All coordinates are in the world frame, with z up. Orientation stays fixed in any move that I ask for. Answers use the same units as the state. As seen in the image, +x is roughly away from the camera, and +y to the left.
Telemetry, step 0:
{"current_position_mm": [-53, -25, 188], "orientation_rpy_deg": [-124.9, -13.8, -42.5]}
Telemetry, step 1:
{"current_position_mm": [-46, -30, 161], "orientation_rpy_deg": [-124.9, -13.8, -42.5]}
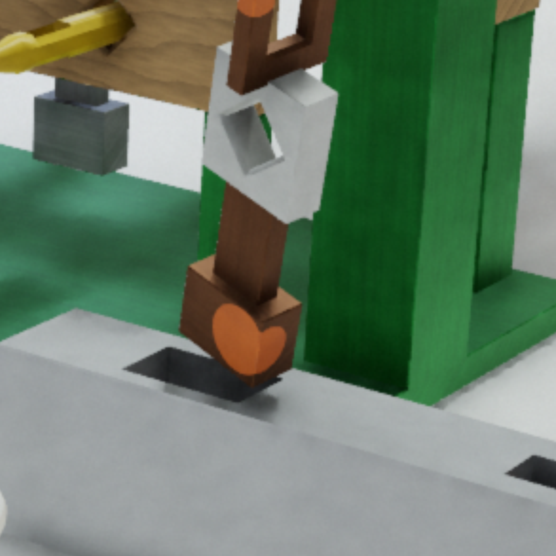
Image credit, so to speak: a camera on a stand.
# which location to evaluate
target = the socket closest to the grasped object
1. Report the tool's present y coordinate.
-30

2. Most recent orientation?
[-124.9, -13.8, -42.5]

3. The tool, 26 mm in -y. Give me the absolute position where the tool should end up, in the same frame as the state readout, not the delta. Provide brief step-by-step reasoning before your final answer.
Now at [-46, -30, 161]
Move by [0, -26, 0]
x: -46 + 0 = -46
y: -30 - 26 = -56
z: 161 + 0 = 161
Final answer: [-46, -56, 161]

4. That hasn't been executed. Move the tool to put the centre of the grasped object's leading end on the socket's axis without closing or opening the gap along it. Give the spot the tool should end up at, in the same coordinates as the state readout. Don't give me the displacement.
[-40, -25, 161]
